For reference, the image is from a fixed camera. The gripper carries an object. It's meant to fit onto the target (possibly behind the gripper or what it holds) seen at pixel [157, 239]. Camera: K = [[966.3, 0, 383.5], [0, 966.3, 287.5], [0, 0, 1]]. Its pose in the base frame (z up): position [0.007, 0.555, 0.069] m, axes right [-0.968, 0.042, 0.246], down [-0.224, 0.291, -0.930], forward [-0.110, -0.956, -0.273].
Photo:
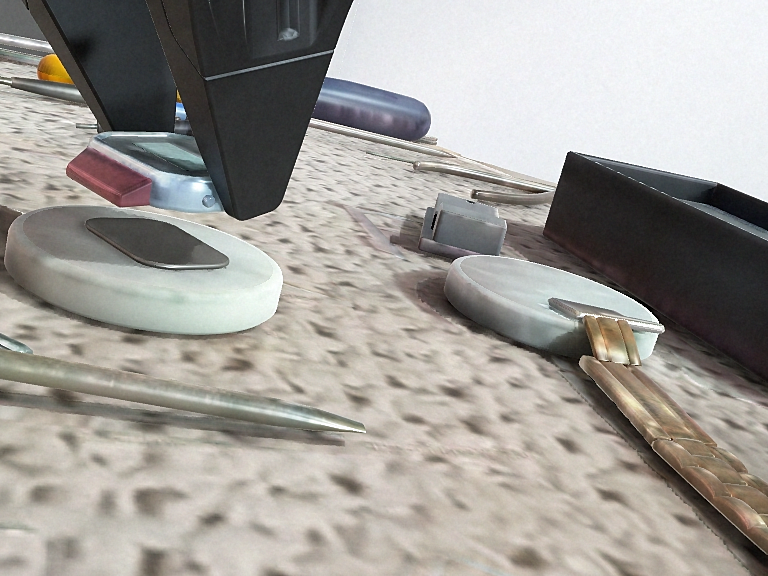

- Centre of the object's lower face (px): (175, 188)
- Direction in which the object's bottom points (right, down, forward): [-0.19, 0.93, 0.33]
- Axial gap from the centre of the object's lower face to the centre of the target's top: 12.3 mm
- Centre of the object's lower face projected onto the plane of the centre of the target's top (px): (164, 245)
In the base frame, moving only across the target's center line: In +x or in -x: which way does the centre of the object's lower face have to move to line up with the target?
+x
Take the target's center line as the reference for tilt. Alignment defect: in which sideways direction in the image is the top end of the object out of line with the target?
Left
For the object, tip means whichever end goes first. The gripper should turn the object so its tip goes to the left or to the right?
So the tip goes to the left.
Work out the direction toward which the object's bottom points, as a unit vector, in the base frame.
[-0.06, -0.05, -1.00]
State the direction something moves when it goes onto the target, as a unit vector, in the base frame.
[0.00, 0.00, -1.00]
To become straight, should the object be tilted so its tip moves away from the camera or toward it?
It should be tilted so its tip moves toward the camera.
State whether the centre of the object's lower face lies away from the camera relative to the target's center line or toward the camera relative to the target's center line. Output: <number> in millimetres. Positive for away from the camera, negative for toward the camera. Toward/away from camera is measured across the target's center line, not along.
-3.3
